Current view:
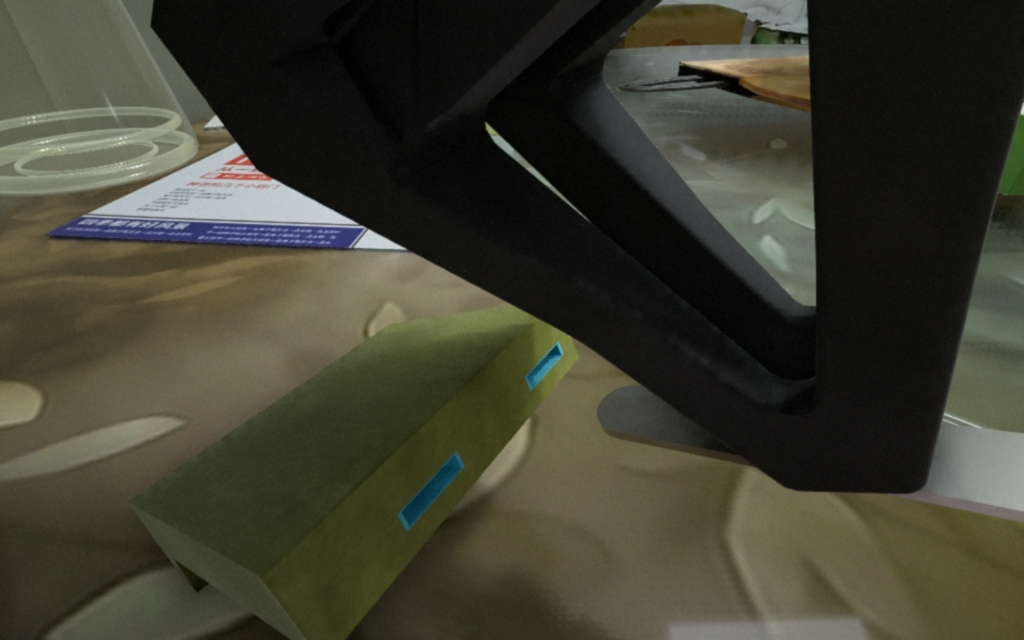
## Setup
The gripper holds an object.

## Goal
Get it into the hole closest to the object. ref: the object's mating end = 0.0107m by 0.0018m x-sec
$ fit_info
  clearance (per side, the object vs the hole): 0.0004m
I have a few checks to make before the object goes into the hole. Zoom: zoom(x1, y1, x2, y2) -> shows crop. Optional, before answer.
zoom(530, 310, 740, 520)
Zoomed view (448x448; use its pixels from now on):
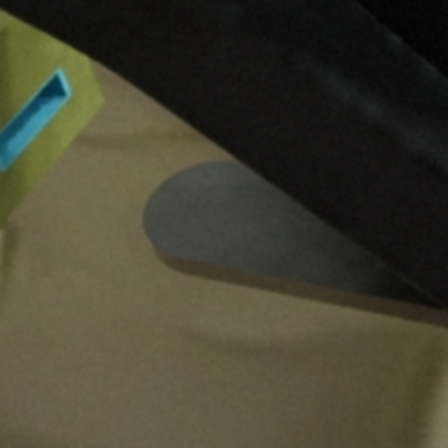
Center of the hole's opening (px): (32, 117)
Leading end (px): (151, 206)
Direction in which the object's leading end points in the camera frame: [-0.77, -0.03, 0.64]
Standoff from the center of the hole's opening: 11.3 mm
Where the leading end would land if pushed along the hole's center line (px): (40, 204)

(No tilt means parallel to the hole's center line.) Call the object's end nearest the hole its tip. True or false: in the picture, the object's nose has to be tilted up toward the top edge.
False

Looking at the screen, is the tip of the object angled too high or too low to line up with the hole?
Too high

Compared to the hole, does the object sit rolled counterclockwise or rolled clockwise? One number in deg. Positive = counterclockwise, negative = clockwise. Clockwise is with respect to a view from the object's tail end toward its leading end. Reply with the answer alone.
9

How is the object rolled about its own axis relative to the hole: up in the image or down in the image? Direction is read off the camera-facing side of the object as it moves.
Down

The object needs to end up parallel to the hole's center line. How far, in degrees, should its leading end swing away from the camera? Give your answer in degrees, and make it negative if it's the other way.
1

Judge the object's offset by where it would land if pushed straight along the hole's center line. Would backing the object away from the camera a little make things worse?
Yes

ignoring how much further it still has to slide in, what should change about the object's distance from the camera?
make it closer
